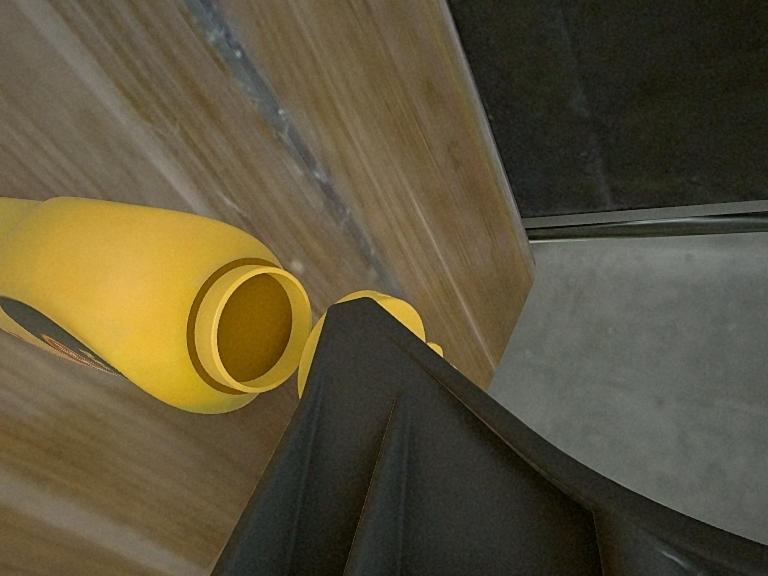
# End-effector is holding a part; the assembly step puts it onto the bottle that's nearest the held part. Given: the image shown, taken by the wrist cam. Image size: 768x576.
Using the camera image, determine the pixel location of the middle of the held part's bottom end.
(354, 359)
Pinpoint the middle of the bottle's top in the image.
(267, 330)
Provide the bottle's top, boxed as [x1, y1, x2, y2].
[211, 266, 312, 392]
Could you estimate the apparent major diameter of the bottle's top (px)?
129
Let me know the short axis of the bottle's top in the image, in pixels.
99
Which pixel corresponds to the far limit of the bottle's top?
(311, 340)
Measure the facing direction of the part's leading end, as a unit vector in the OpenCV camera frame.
[-0.73, -0.24, 0.64]
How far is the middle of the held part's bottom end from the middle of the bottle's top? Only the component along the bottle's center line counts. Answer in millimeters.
20 mm
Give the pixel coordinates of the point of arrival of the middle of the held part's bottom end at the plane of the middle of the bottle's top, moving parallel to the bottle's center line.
(304, 347)
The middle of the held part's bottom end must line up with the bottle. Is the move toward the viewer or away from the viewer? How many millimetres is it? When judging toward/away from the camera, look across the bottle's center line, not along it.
16 mm toward
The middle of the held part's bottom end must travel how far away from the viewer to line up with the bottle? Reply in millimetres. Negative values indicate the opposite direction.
-16
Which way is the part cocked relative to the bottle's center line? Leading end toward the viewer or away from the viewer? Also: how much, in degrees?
1° away
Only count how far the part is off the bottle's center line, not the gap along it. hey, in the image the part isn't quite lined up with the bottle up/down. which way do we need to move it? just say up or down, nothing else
up
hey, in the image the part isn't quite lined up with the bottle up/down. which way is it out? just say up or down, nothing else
down
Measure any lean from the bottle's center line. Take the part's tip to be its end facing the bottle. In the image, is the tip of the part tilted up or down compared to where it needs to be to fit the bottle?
up
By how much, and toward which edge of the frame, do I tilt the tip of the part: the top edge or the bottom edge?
9° toward the bottom edge
